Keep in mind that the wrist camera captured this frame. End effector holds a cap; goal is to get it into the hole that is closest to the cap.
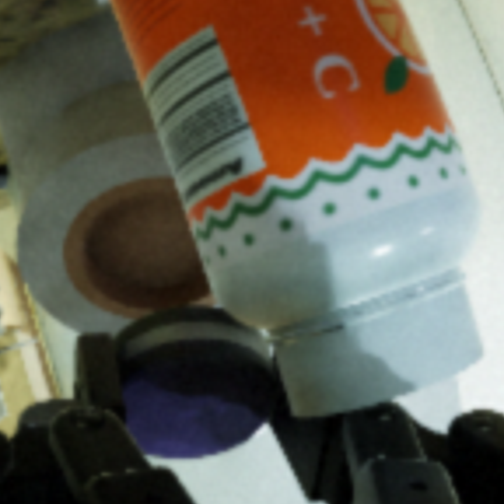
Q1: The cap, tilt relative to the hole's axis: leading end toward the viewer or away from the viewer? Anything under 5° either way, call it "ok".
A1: ok

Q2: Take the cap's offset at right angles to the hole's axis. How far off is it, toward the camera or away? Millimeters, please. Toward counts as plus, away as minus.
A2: -6 mm

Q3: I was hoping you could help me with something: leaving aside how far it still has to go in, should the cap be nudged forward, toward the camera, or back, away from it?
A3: forward
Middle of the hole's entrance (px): [159, 254]
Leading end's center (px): [185, 363]
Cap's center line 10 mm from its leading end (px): [189, 397]
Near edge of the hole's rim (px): [151, 192]
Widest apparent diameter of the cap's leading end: 171 px
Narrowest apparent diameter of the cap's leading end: 107 px
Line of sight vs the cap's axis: 51°
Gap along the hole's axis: 32 mm
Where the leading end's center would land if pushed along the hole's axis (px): [175, 269]
